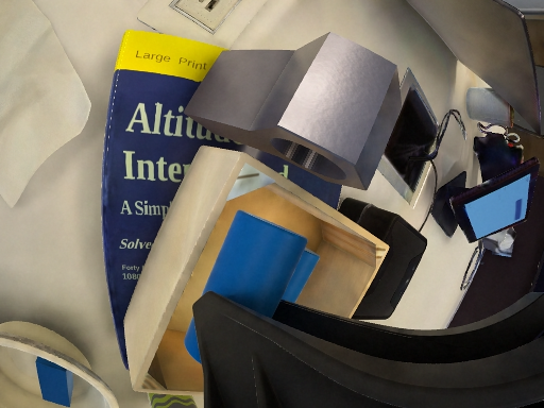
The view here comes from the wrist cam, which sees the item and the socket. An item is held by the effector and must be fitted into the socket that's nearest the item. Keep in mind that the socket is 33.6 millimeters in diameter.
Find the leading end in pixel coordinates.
[273, 223]
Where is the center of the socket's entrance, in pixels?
[307, 159]
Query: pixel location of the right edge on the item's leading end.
[309, 239]
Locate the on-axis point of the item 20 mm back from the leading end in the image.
[252, 271]
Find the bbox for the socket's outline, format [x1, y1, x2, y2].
[270, 138, 346, 179]
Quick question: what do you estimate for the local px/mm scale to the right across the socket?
2.5
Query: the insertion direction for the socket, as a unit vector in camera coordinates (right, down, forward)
[0.46, -0.89, 0.00]
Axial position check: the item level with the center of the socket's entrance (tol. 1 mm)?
no
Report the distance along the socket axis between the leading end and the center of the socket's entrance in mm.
28.3 mm
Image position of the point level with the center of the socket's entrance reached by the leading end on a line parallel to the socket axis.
[306, 158]
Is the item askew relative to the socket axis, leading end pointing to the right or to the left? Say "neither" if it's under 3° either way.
left
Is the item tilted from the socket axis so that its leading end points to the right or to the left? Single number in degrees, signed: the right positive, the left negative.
-4
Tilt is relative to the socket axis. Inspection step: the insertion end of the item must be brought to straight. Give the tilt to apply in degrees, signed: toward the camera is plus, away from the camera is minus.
2°
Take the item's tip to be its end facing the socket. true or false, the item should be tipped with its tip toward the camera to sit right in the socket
true
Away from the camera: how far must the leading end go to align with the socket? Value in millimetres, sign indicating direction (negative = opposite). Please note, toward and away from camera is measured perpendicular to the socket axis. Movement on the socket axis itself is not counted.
2.3
